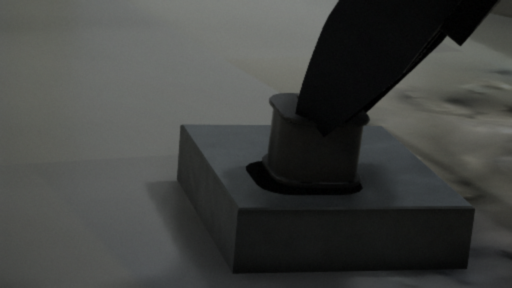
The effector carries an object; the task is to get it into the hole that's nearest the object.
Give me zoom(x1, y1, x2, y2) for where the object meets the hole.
zoom(170, 50, 390, 270)
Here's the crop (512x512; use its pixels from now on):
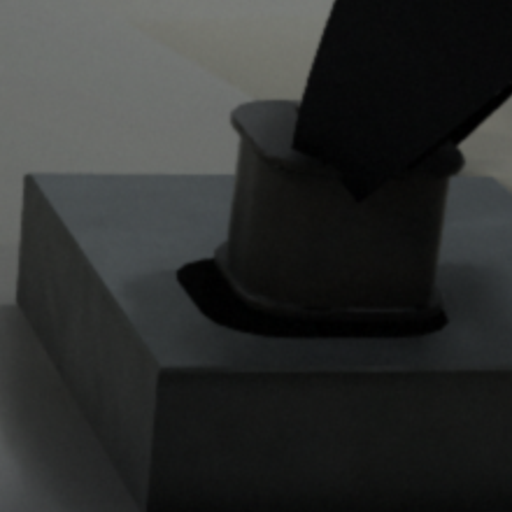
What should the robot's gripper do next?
Swing the object's top 2.0 degrees to the far side, pivoting on its lower end. Shift the object 2.0 mm left and 2.3 mm to the near side. Then push it straight in.
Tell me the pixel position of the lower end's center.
x=327, y=283
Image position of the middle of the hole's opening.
x=310, y=296
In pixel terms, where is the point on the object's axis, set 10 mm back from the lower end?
x=337, y=209
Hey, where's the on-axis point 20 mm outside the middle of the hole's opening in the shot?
x=325, y=144
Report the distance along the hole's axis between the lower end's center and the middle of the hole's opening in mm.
1.2 mm
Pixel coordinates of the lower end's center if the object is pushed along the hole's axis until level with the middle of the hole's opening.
x=326, y=292
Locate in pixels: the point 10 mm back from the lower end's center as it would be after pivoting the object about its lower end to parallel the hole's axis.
x=334, y=208
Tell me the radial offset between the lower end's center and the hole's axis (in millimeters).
3.0 mm
